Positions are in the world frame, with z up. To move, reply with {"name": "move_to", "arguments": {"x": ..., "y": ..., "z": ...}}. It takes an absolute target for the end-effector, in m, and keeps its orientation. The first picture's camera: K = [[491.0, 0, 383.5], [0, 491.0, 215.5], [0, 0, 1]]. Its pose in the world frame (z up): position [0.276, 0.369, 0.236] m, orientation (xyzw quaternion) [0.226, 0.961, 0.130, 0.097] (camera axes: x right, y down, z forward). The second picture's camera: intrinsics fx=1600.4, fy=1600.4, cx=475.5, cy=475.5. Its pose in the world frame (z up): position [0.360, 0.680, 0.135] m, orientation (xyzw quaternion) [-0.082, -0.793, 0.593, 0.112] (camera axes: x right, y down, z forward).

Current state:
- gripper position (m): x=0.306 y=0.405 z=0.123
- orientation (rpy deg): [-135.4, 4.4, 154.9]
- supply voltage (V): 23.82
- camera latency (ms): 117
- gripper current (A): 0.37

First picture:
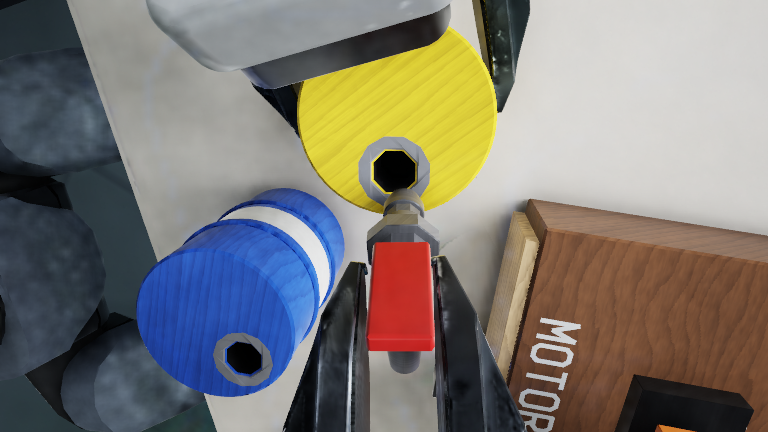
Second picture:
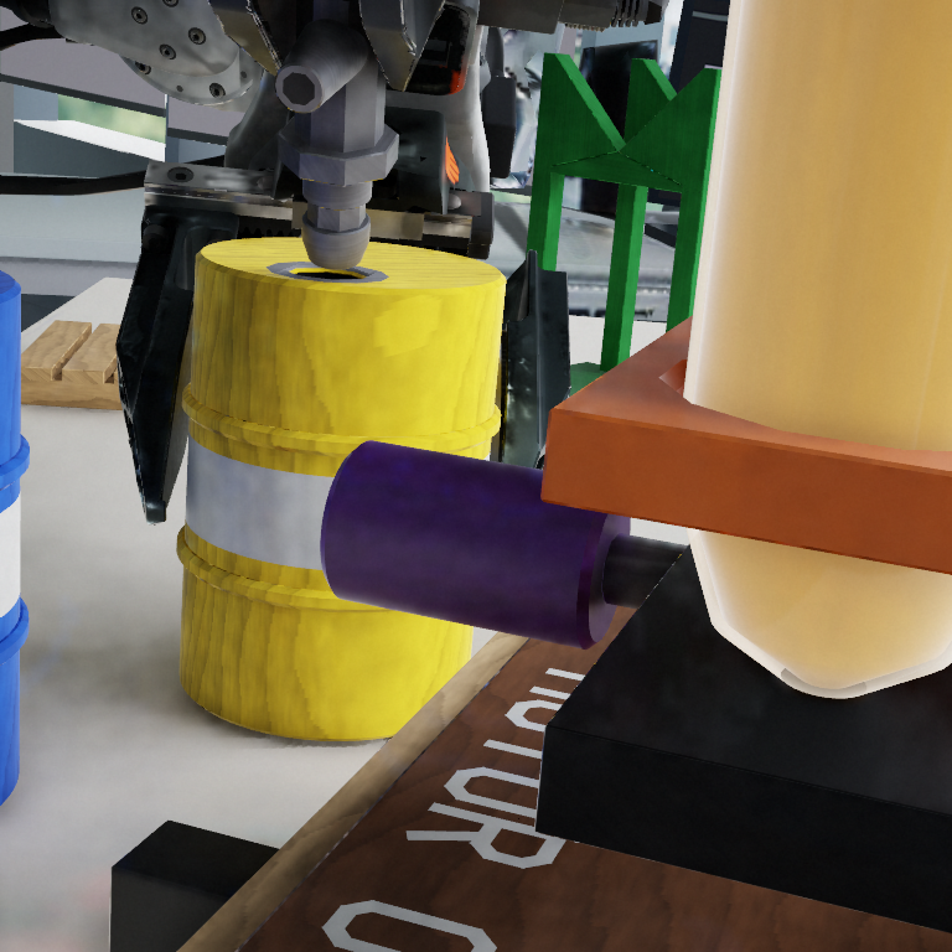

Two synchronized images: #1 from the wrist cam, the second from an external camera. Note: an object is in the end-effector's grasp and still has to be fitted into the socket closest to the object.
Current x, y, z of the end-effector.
x=0.306 y=0.405 z=0.123
